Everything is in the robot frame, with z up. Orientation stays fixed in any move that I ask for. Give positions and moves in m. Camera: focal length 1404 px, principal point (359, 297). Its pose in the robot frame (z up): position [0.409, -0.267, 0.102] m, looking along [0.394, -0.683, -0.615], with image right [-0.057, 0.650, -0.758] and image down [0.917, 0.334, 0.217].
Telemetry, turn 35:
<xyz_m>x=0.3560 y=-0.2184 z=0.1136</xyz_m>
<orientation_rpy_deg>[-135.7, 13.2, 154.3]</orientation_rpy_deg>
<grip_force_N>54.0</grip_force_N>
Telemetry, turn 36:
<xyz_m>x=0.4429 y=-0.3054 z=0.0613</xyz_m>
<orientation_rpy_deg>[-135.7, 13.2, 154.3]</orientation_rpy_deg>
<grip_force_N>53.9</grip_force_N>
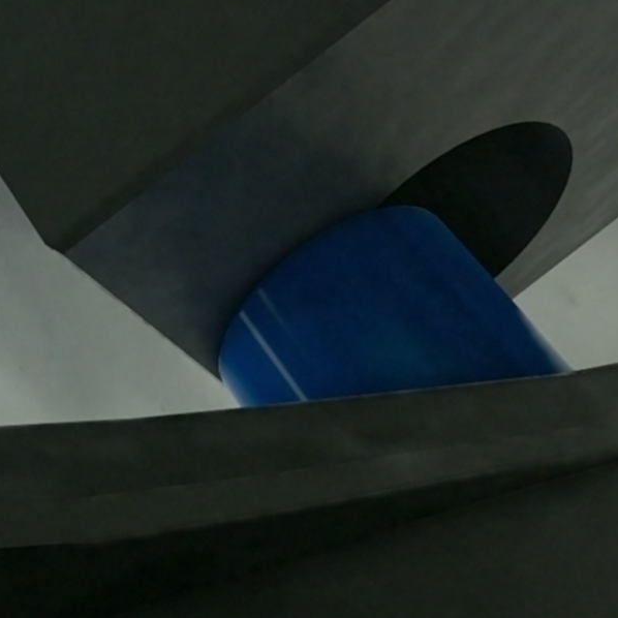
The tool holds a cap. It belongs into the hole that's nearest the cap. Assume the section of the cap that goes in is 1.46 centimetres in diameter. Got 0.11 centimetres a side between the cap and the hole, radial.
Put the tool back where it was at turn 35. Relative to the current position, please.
x=-0.0869 y=0.0870 z=0.0523

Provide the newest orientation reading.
[-135.7, 13.2, 154.3]

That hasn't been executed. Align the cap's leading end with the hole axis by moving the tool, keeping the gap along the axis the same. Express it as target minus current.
x=-0.0022 y=0.0011 z=-0.0072
